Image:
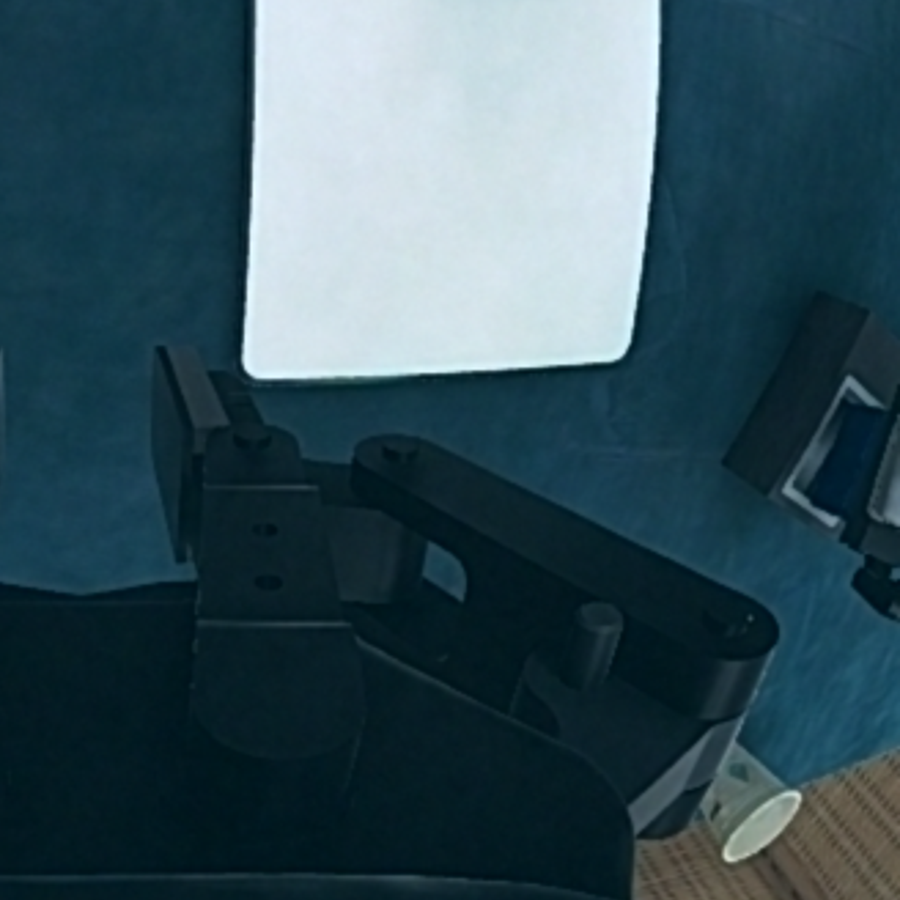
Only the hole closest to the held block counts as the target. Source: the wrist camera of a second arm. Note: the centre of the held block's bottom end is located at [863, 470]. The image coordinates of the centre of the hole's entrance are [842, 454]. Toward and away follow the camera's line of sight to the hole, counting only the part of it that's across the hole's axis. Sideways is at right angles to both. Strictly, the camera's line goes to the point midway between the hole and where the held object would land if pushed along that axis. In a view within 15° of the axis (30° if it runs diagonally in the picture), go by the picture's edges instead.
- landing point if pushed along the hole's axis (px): [841, 456]
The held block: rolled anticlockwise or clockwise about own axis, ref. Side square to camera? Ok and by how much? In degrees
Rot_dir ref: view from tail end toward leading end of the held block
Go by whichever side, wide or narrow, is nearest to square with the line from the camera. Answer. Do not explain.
clockwise, 8 deg
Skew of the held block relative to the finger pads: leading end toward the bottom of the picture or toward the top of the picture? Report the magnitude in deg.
Unclear from this view: somewhere between 37 deg up and 39 deg down. A closer look or another angle would help.
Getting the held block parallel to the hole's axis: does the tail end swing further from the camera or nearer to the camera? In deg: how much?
further, 23 deg
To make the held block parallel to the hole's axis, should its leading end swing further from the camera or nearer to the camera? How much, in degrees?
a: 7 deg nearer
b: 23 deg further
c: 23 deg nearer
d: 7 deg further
c
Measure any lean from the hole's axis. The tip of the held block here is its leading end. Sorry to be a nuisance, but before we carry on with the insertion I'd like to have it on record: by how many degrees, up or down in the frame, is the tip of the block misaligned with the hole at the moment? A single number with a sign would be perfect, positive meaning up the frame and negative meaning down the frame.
-8°
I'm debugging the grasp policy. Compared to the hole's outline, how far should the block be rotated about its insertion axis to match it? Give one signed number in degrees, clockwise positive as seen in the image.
6°
